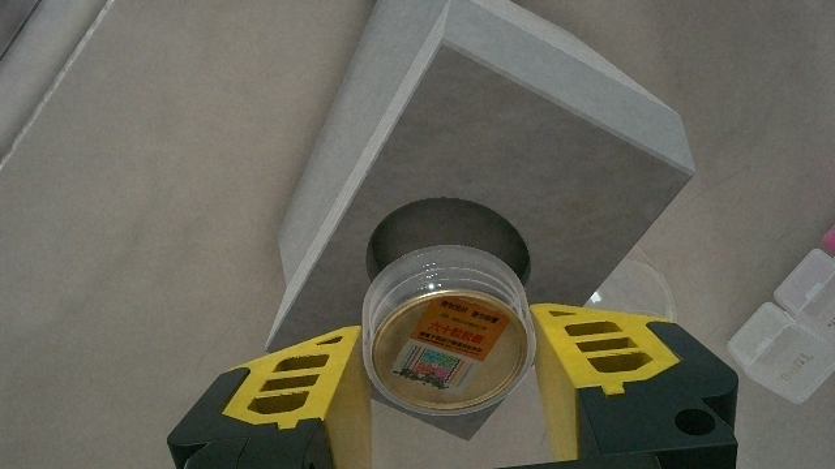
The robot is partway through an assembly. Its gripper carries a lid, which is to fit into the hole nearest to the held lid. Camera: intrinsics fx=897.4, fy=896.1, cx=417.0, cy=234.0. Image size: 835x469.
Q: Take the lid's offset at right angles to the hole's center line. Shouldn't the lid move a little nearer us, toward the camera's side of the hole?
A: No
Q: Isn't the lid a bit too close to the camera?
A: Yes
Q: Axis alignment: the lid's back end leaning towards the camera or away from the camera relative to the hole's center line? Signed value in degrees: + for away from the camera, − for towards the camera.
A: -3
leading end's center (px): [444, 312]
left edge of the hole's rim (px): [365, 255]
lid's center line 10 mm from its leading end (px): [448, 340]
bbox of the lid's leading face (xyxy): [362, 244, 526, 374]
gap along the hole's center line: 21.6 mm
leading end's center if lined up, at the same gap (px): [439, 321]
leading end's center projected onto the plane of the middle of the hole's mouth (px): [452, 258]
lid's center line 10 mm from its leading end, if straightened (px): [440, 340]
